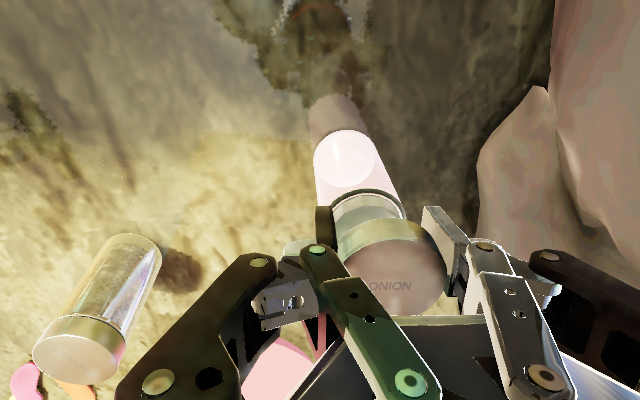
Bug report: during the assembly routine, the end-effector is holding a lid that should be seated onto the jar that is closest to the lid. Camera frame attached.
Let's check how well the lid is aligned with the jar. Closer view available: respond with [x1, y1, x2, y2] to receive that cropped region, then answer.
[300, 140, 500, 340]
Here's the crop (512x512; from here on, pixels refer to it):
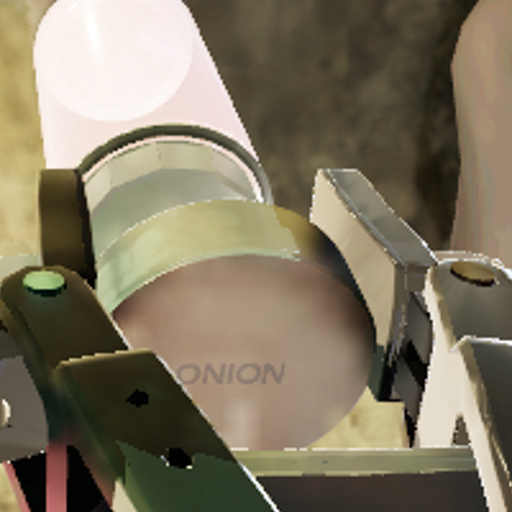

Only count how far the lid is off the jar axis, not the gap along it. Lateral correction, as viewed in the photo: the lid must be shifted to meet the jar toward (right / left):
Left
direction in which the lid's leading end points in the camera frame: [-0.05, -0.51, 0.86]
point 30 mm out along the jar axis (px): (204, 364)

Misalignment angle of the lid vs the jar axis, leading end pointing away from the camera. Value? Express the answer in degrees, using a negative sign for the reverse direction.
1

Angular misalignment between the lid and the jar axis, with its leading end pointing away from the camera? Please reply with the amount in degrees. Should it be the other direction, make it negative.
1
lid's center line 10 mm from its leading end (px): (225, 359)
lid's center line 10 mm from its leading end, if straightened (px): (226, 359)

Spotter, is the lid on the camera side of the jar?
Yes

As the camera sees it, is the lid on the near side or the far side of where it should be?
the near side
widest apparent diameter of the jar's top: 199 px
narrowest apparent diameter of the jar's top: 156 px
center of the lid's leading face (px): (212, 314)
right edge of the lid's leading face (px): (351, 278)
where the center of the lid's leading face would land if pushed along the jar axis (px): (178, 205)

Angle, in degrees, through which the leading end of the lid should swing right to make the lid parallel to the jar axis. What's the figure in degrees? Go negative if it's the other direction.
-1
